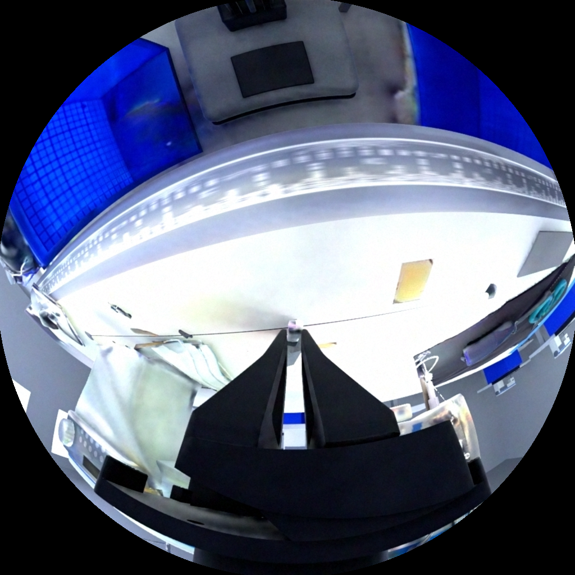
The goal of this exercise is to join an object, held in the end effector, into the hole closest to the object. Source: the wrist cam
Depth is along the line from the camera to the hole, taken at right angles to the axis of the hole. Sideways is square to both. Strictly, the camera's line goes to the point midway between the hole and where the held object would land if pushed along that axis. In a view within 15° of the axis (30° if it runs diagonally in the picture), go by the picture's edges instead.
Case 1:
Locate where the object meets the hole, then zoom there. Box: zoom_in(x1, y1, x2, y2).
zoom_in(240, 270, 340, 370)
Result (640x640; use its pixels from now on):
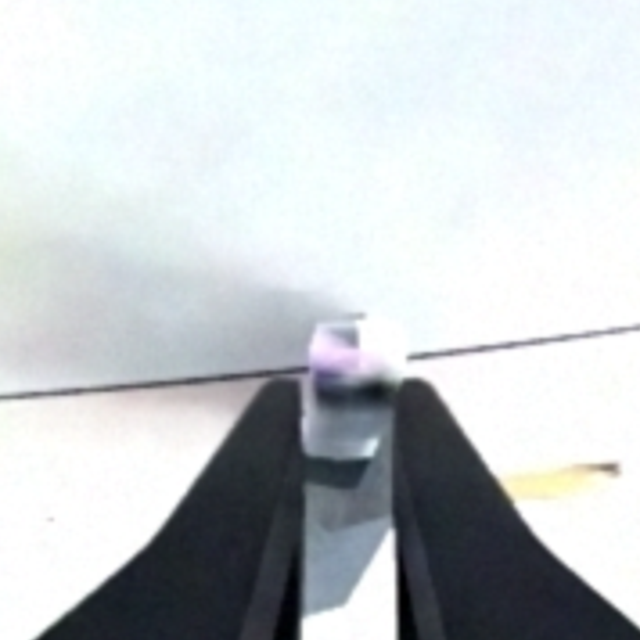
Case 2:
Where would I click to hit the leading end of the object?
(338, 436)
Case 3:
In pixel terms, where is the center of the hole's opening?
(339, 464)
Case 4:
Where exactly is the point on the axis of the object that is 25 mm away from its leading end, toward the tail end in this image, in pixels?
(357, 351)
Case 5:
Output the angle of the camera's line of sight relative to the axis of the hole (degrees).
30°
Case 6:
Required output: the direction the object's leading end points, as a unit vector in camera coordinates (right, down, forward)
[-0.03, 0.50, 0.86]
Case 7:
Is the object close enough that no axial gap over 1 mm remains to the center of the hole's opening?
yes
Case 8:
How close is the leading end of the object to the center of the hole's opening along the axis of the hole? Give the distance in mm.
0.8 mm
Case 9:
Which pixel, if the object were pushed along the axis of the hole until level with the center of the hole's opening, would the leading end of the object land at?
(337, 439)
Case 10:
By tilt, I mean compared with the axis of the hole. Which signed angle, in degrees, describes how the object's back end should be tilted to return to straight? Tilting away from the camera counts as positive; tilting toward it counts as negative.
+16°
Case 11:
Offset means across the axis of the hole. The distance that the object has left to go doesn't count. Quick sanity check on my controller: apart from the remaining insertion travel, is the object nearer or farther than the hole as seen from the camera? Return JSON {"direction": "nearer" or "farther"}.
{"direction": "farther"}
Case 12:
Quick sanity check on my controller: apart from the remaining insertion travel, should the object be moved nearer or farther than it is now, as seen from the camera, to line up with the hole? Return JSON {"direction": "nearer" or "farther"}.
{"direction": "nearer"}
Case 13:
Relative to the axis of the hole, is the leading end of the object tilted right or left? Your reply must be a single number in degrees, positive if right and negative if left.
3
